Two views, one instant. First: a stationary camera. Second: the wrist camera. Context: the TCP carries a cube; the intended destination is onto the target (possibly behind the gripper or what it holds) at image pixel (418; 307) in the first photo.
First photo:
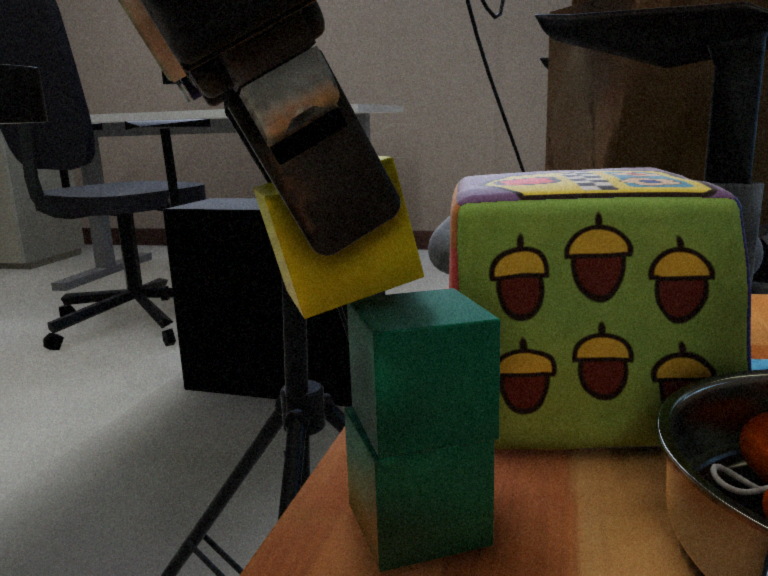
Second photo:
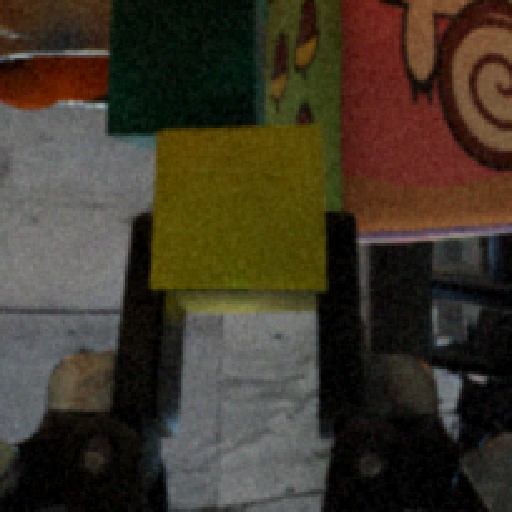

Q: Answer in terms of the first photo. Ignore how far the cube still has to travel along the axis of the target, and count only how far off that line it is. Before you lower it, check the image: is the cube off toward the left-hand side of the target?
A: Yes
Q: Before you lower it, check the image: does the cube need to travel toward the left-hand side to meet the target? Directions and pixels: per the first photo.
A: No
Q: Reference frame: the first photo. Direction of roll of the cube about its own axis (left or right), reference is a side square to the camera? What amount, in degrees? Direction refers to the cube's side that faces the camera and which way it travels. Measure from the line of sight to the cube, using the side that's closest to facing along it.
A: 9 degrees right
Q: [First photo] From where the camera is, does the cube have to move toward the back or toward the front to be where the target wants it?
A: front
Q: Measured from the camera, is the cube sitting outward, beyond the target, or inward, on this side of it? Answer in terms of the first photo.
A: Outward
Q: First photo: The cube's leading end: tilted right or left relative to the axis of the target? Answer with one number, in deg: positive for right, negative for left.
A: 13
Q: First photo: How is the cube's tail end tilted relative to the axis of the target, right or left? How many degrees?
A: 13 degrees left
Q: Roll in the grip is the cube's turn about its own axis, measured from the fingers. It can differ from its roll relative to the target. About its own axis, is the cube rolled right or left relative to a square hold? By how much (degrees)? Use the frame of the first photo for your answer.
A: 2 degrees right
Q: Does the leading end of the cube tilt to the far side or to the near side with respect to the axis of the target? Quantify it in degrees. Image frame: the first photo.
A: 2 degrees to the far side
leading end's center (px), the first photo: (351, 284)
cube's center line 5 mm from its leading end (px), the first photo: (345, 265)
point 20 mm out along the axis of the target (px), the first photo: (416, 223)
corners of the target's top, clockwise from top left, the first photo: (345, 297), (454, 286), (502, 318), (373, 333)
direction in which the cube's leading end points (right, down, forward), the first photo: [0.26, 0.92, 0.29]
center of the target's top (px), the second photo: (191, 142)
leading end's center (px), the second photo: (247, 154)
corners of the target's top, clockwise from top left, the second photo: (105, 134), (256, 133), (265, 149), (138, 149)
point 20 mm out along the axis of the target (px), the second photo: (190, 237)
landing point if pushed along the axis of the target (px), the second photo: (247, 134)
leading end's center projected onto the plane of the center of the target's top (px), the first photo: (352, 299)
